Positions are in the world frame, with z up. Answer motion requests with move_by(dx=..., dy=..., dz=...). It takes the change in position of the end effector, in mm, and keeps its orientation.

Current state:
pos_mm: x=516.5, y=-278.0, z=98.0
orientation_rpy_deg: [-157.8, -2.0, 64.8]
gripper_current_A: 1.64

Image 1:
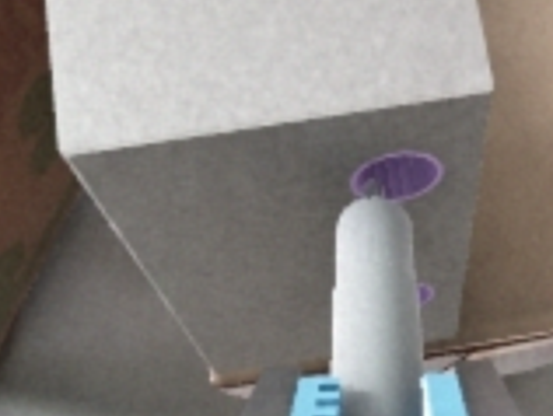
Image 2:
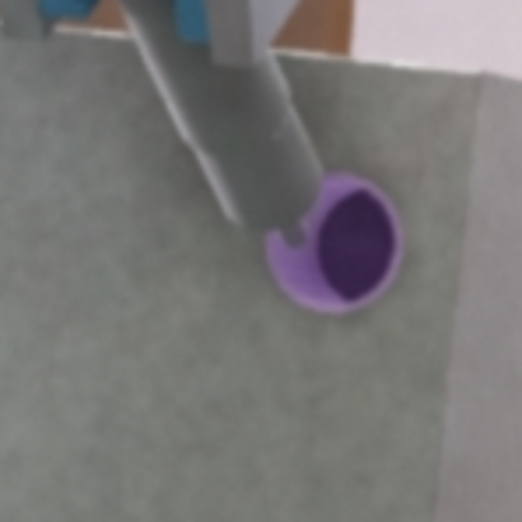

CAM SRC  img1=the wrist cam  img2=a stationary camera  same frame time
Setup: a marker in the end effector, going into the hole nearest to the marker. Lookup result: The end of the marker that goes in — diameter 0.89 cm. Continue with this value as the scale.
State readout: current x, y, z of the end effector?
x=516.5, y=-278.0, z=98.0

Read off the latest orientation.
[-157.8, -2.0, 64.8]

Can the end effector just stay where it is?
move_by(dx=0.0, dy=0.0, dz=0.0)
